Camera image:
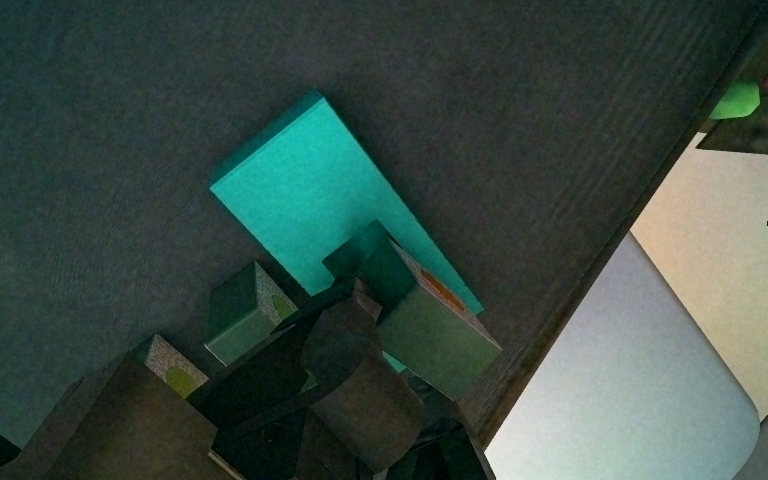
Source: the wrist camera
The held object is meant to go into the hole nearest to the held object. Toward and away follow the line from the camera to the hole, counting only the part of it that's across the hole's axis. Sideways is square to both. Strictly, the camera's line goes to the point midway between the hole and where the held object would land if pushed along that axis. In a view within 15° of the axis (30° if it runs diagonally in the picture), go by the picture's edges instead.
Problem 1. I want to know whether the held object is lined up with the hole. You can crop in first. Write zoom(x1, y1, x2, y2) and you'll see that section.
zoom(270, 120, 560, 410)
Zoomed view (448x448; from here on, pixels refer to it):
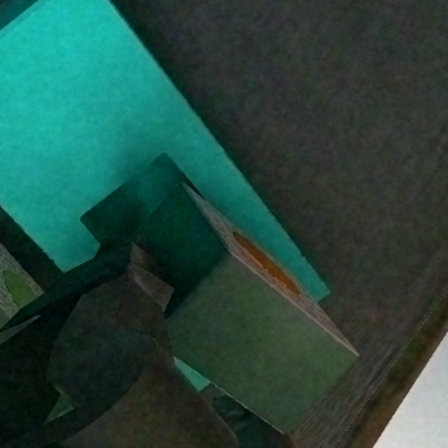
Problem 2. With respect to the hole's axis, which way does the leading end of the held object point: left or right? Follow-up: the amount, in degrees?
1° left
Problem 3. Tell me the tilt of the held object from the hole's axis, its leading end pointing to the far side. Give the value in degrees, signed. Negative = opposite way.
1
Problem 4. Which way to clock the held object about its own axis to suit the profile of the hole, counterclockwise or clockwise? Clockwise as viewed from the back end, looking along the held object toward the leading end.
Clockwise
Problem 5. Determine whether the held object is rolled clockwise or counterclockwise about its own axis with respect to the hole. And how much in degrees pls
11° counterclockwise
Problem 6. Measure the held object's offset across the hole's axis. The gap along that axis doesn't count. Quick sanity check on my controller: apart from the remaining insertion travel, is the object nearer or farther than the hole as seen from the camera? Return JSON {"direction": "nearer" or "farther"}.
{"direction": "farther"}
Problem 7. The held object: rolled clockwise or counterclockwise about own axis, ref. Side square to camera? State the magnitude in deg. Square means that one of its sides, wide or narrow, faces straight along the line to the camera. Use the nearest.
18° counterclockwise
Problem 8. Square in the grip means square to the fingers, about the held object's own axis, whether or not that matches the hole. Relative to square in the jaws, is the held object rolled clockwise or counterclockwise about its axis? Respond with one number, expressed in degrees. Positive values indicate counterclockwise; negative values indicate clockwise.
13
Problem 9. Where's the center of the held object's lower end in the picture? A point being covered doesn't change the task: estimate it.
(207, 262)
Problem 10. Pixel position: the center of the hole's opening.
(174, 247)
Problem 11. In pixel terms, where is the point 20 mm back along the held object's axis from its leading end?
(233, 305)
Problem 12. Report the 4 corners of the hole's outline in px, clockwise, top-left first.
(77, 219), (166, 150), (263, 273), (181, 335)
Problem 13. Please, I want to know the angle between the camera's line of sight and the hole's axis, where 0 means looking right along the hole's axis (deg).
28
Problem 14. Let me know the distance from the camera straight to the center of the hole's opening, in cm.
18.4 cm
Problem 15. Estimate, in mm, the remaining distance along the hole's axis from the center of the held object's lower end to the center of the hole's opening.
4 mm
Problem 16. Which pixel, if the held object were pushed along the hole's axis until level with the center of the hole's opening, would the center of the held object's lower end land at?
(202, 255)
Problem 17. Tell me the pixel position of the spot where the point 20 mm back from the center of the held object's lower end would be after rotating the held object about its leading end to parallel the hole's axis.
(232, 306)
